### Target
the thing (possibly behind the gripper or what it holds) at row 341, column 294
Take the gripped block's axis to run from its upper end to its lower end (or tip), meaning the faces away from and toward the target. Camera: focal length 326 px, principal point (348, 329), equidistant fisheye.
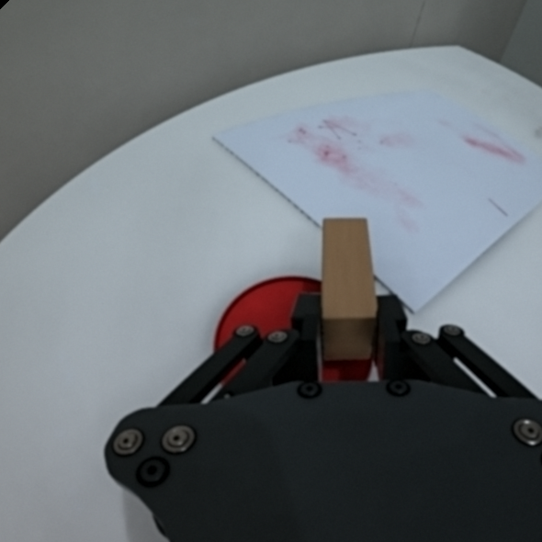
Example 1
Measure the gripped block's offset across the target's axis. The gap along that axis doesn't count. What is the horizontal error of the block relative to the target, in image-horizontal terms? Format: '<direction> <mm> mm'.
right 17.2 mm
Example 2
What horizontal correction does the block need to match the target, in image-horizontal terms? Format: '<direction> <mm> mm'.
left 17.2 mm
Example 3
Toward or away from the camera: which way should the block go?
Toward the camera
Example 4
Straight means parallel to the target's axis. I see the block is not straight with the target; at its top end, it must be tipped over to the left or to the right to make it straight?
It must be tipped to the right.
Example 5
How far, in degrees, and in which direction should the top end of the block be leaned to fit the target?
8° to the right
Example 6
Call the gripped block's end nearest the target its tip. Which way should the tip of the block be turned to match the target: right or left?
Left
